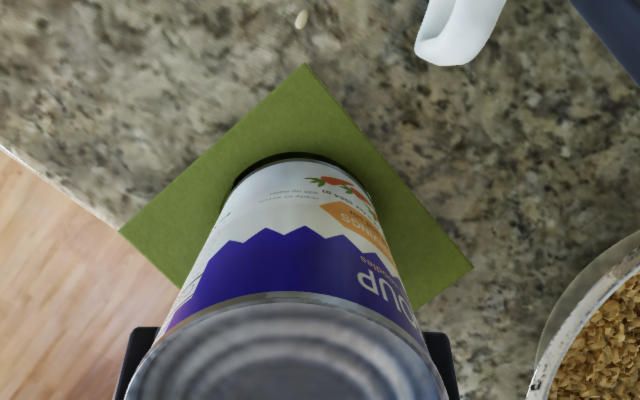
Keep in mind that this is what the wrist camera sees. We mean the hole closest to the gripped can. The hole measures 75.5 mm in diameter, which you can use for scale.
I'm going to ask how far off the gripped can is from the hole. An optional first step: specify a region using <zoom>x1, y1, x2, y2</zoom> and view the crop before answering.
<zoom>150, 30, 520, 400</zoom>
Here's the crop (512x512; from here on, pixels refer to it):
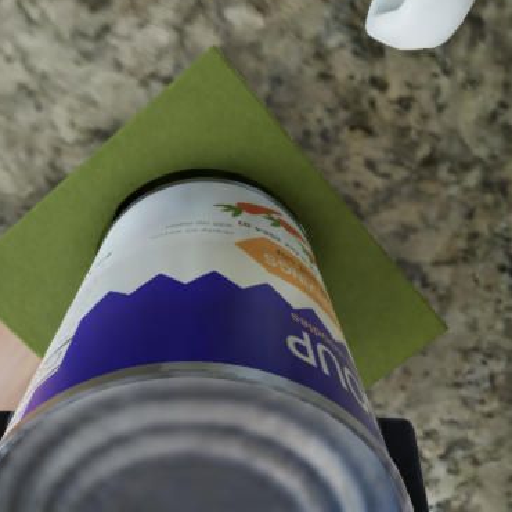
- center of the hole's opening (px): (204, 277)
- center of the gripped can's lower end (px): (206, 285)
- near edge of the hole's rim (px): (212, 168)
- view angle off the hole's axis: 21 degrees
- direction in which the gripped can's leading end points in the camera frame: [-0.02, -0.34, 0.94]
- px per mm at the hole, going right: 2.9
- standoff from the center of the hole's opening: 5.5 mm
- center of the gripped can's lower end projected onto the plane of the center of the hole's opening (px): (207, 279)

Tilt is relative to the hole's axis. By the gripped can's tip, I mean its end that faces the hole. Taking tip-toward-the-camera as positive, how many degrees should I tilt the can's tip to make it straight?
-3 degrees

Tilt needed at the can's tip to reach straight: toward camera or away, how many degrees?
Away, 3°

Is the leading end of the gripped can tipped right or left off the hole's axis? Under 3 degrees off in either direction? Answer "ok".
ok
